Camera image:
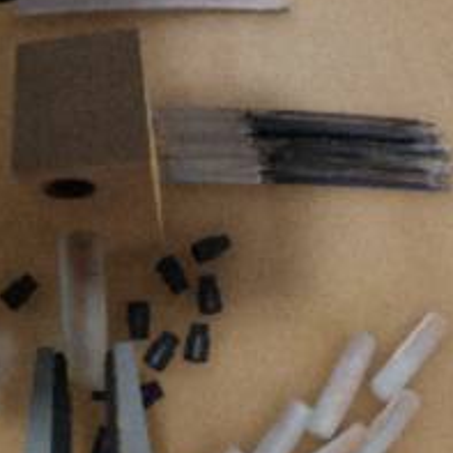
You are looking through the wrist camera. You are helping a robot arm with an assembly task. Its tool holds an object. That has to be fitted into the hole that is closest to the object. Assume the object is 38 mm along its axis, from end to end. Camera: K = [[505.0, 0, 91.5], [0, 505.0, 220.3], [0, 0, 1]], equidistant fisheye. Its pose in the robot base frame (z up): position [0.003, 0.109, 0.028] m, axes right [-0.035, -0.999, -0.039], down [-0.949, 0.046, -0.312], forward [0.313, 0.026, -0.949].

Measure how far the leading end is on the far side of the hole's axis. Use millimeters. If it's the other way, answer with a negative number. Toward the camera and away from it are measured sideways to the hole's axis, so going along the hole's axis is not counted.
11

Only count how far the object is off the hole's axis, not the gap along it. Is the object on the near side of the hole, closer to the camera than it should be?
No

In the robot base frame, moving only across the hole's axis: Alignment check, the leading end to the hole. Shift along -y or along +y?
+y

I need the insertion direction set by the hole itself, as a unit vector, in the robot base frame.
[1.00, 0.00, 0.00]

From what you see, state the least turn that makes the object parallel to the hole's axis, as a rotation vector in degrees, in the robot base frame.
[0, 1, 0]
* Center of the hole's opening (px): (69, 189)
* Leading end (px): (80, 234)
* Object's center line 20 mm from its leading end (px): (84, 315)
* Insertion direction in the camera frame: [-0.04, -0.95, 0.31]
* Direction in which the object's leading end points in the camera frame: [-0.04, -0.96, 0.29]
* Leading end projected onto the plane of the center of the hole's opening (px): (79, 205)
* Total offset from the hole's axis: 11 mm
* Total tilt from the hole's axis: 1°
